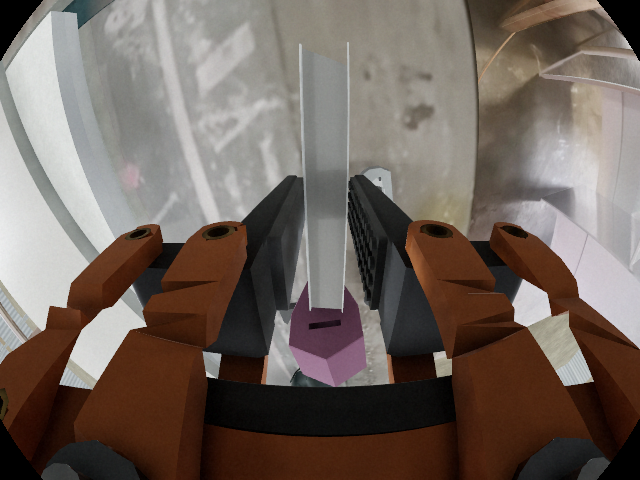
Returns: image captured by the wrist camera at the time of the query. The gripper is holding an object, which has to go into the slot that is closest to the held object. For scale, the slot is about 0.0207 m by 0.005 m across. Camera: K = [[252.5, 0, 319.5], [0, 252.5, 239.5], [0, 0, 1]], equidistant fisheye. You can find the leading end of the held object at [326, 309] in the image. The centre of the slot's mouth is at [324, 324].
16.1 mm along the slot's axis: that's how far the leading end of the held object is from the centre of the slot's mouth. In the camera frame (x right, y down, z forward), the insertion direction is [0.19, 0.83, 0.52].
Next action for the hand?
Swing the object's tail end 10 deg left, pivoting on its leading end. Turn it 7 deg counterclockwise, as seen from its tail end. Move the object 3.4 mm left and 2.5 mm away from the camera. Then guide it straight in.

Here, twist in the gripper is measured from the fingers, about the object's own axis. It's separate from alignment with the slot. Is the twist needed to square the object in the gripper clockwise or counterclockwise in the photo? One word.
counterclockwise

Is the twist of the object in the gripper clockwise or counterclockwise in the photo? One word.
clockwise

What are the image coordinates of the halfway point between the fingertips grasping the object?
[325, 199]

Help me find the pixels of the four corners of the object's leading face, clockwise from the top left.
[310, 306], [343, 308], [342, 312], [309, 310]

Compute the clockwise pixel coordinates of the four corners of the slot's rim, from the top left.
[308, 323], [340, 319], [341, 325], [308, 329]

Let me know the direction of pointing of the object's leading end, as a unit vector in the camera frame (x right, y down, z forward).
[0.02, 0.87, 0.49]

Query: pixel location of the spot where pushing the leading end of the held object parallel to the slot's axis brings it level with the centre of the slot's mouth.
[330, 326]

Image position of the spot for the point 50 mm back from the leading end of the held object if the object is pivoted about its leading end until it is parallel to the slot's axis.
[308, 237]

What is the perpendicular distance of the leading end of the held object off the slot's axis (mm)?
4.2 mm
